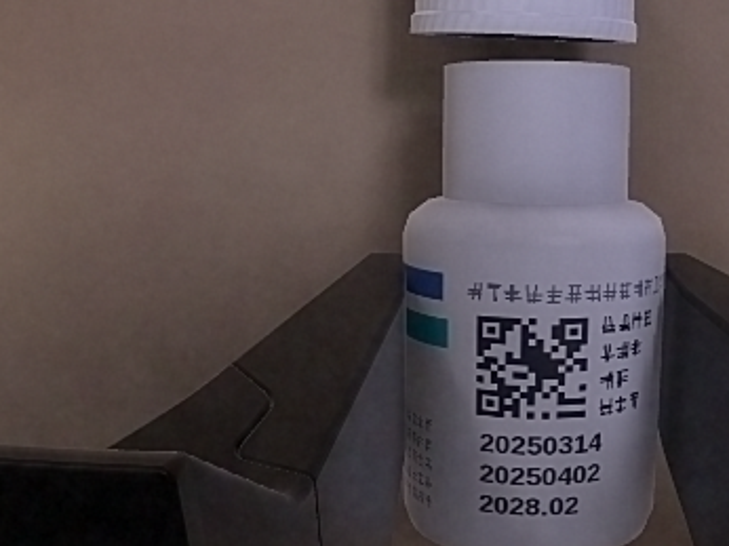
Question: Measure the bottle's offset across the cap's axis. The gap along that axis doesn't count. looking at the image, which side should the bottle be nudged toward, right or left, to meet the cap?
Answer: left
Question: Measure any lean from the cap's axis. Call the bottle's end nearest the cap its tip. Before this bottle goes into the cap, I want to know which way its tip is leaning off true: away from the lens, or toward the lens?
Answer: Away from the lens
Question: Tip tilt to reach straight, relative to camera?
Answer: 4° toward the camera.
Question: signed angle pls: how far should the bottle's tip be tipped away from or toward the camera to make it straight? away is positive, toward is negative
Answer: -4°
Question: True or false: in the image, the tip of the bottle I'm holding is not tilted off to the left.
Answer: False
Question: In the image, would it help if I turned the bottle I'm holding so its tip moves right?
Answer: Yes
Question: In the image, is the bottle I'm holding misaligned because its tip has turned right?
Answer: No
